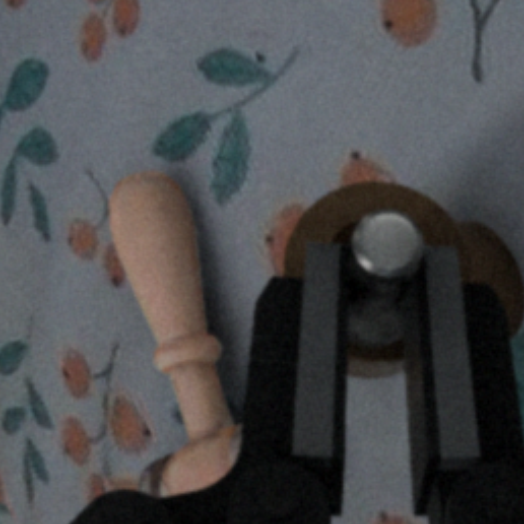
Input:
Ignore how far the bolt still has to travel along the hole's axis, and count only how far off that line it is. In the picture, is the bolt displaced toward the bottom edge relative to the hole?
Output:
Yes
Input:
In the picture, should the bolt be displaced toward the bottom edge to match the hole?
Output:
No
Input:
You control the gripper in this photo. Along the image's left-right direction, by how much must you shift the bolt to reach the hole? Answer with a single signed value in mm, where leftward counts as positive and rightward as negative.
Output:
-1.2 mm
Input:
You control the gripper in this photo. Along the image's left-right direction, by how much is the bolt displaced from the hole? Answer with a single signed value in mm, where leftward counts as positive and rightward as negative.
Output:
+1.2 mm
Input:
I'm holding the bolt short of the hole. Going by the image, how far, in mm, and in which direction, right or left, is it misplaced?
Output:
1.2 mm, left
